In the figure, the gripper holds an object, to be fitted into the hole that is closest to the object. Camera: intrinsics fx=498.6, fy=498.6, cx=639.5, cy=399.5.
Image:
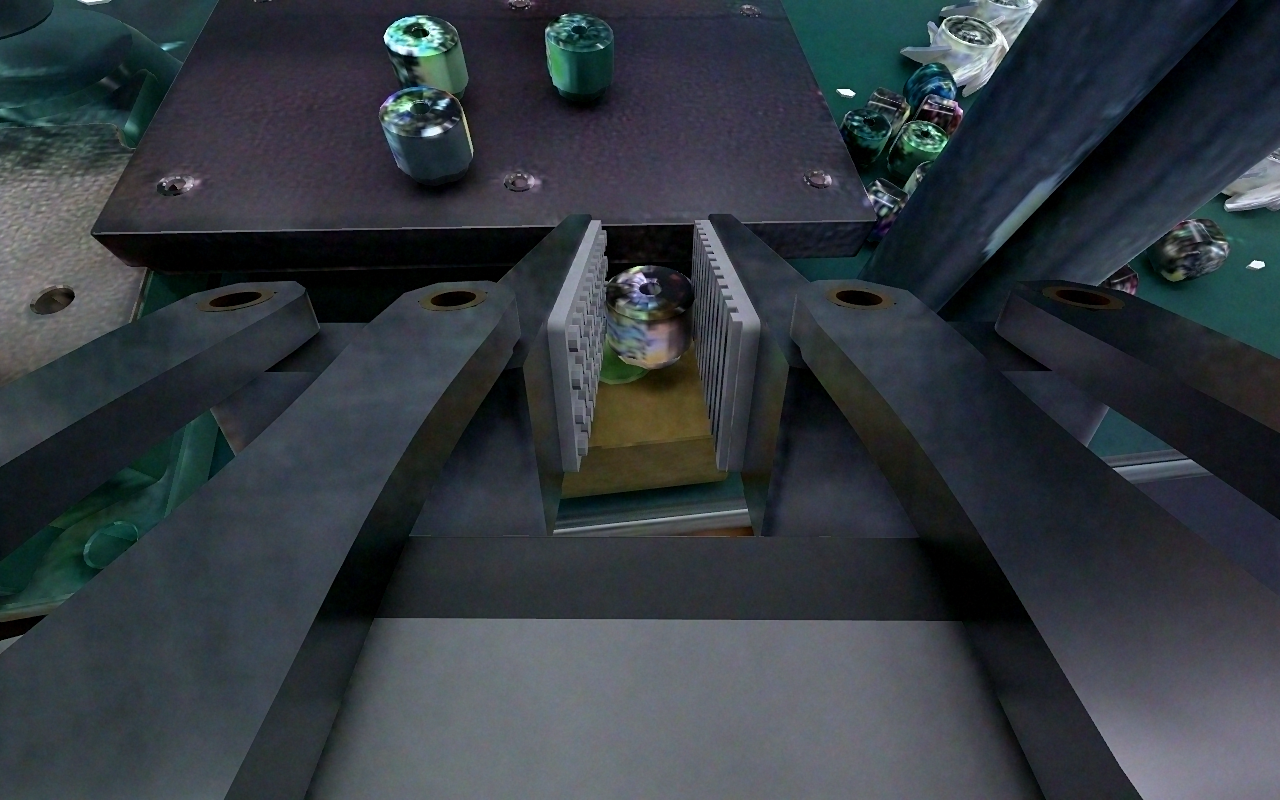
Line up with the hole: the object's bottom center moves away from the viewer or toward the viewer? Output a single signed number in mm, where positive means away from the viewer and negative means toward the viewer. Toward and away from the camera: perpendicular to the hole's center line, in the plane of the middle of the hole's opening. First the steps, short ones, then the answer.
Bottom at [649, 351], hole at [613, 341]
Gap along the axis ≈ 4.0 mm
Pushed straight in, it lands at [648, 360]
Its miss has a component of 15.4 px toward the viewer
Scale that way ≈ 3.57 px/mm
Offset = 15.4 / 3.57 = 4.3 mm
So: 4.3

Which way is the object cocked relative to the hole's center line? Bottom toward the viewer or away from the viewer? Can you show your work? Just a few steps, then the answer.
If it were straight, the object would be seen about 34° from end-on
It's seen about 49° from end-on
Its tail end leans 49 - 34 = 15° away from the viewer, so its bottom points toward the viewer
So: toward

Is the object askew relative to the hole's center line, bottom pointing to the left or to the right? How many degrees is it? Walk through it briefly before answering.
Bottom at [649, 351]
10 mm back along its center line: [649, 315]
If it were straight, that would be at [653, 324]
The difference has a component of 4.6 px to the left
At about 4.77 px/mm, that's 4.6 / 4.77 = 1.0 mm
Its tail end leans asin(1.0 / 10) = 6° that way, so its bottom points to the right
So: 6 degrees right
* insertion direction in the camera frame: [-0.07, 0.47, 0.88]
